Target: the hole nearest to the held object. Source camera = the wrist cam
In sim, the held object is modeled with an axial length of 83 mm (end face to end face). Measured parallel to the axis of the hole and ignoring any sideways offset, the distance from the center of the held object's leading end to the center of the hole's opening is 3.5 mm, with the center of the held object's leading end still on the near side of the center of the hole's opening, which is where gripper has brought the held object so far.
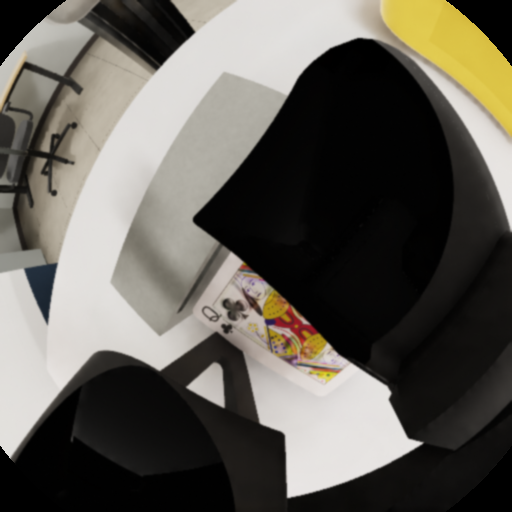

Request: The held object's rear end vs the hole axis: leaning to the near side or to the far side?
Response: Far side

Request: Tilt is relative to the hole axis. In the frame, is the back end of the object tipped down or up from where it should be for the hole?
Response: up

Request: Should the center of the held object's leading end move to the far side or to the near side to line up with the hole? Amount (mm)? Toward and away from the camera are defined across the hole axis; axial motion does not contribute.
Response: Near side, 5.4 mm

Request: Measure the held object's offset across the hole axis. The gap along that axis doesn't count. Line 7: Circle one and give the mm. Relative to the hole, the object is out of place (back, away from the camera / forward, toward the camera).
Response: Back, away from the camera, 5.4 mm

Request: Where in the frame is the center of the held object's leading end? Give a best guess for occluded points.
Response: (219, 269)

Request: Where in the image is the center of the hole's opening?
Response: (210, 261)

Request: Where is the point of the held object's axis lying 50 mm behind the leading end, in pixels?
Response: (310, 335)

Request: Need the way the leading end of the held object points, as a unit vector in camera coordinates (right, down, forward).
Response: [-0.80, -0.60, 0.01]

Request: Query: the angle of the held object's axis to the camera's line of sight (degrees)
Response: 83.6 degrees

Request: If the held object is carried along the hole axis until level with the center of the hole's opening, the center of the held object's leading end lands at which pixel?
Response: (213, 264)

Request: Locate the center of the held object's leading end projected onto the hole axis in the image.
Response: (217, 266)
